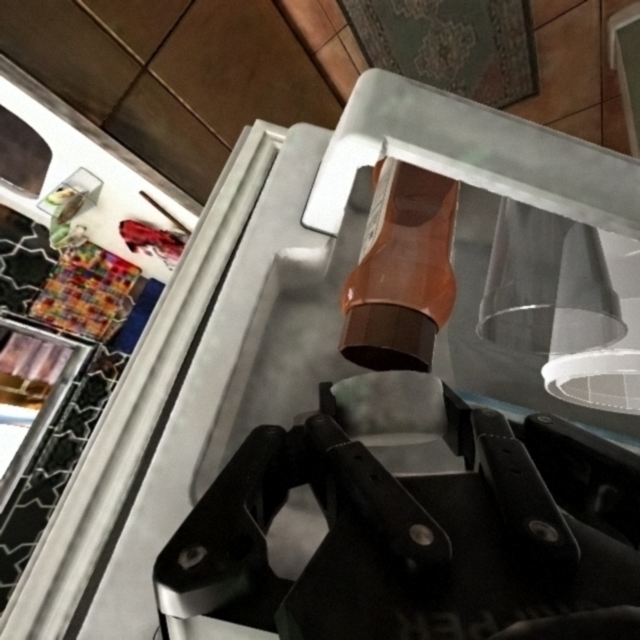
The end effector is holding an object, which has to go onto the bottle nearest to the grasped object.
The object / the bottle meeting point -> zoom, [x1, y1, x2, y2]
[290, 310, 470, 490]
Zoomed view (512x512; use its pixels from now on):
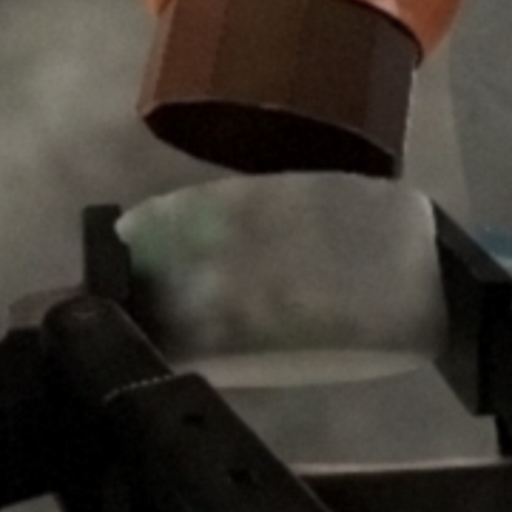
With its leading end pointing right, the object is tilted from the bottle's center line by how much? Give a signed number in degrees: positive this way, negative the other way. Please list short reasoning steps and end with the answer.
Leading end at [267, 223]
20 mm back along its center line: [282, 343]
If it were straight, that would be at [247, 341]
The difference has a component of 35.4 px right
At about 6.27 px/mm, that's 35.4 / 6.27 = 5.6 mm
Its rear end leans asin(5.6 / 20) = 16° that way, so its leading end points left
Final answer: -16
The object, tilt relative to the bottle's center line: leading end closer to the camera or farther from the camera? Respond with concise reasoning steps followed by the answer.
If it were straight, the object would be seen about 79° from end-on
It's seen about 74° from end-on
Its rear end leans 79 - 74 = 5° closer to the camera, so its leading end points farther from the camera
Final answer: farther
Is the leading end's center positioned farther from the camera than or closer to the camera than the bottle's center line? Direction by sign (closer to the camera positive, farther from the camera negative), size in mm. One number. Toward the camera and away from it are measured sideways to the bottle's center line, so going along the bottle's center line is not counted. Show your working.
Leading end at [267, 223], bottle at [264, 147]
Gap along the axis ≈ 12.8 mm
Pushed straight on, it lands at [279, 154]
Its miss has a component of 3.4 px farther from the camera
Scale that way ≈ 1.48 px/mm
Offset = 3.4 / 1.48 = 2.3 mm
Final answer: -2.3
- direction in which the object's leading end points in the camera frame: [-0.02, -0.87, 0.49]
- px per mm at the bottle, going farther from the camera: 1.5
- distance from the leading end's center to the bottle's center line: 3.7 mm
